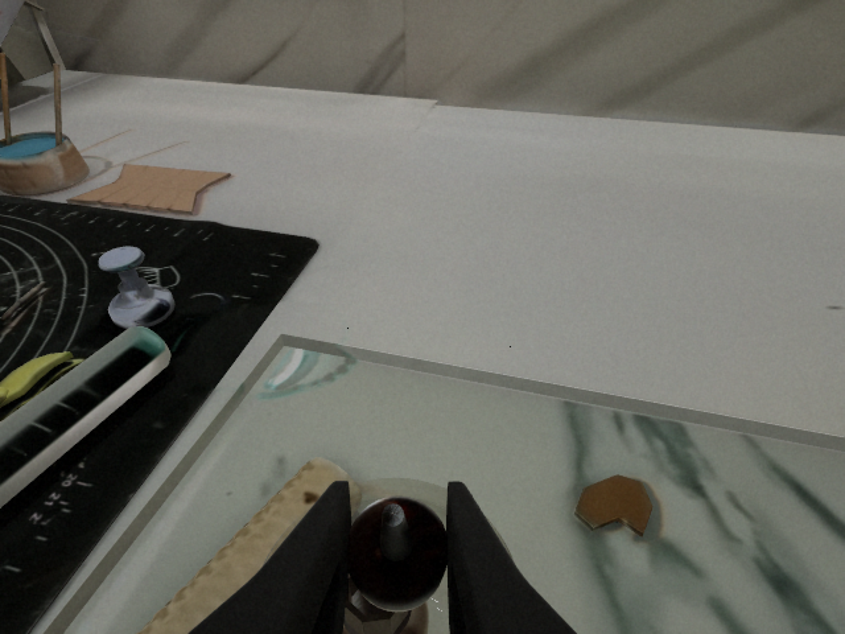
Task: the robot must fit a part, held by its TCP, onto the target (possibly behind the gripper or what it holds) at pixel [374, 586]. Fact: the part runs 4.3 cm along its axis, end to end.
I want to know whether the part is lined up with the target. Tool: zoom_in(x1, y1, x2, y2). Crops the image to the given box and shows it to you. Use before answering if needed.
zoom_in(200, 244, 590, 634)
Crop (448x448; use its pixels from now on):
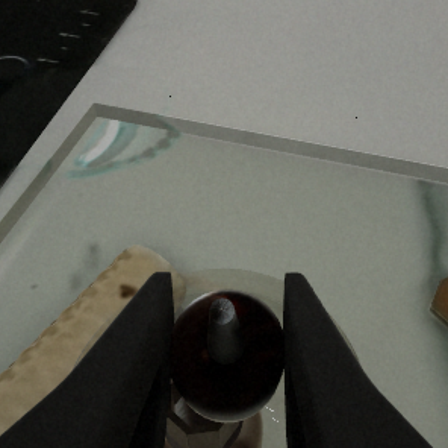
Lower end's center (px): (228, 362)
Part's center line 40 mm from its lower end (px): (222, 314)
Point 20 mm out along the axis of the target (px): (195, 344)
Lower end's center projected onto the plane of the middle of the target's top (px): (229, 389)
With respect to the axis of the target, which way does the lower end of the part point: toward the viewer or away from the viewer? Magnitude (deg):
Away, 17 deg
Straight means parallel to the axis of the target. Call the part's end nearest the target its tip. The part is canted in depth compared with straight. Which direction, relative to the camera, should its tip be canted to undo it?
Toward the camera
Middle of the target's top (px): (201, 393)
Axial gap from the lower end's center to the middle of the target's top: 11.6 mm
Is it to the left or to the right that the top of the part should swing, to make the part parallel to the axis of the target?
Right
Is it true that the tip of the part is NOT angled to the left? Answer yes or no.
yes
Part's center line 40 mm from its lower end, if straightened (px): (222, 235)
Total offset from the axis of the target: 5.9 mm
